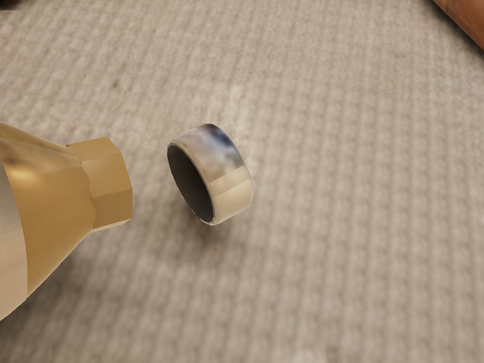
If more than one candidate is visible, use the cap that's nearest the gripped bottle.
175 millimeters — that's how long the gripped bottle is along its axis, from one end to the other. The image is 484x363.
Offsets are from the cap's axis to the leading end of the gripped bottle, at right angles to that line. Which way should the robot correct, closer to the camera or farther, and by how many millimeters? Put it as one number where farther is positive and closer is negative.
+9.6 mm
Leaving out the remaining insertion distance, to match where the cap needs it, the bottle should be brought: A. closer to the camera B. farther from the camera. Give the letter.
B
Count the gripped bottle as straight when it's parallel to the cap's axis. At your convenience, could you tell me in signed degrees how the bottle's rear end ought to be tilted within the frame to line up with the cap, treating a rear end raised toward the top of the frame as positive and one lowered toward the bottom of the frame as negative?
-12°
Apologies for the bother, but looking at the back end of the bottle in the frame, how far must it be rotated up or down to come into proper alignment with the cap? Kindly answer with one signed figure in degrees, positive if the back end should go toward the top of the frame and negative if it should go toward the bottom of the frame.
-12°
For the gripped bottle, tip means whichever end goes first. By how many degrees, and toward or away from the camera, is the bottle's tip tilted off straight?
9 degrees, away from the camera.
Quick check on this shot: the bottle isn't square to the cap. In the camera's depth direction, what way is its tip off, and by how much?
Away from the camera, 9°
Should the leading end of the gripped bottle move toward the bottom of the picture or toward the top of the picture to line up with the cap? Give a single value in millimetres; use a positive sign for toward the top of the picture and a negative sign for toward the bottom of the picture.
-12.6
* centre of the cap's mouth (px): (189, 184)
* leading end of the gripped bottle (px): (115, 181)
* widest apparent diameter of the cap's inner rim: 86 px
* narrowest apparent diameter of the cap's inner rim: 25 px
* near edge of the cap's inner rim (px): (202, 179)
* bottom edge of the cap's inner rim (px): (209, 222)
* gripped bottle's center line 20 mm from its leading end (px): (55, 195)
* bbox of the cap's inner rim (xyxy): [167, 144, 213, 222]
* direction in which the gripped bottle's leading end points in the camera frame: [0.83, -0.22, 0.51]
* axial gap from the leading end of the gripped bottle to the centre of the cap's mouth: 25.7 mm
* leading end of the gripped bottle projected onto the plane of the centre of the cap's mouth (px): (180, 149)
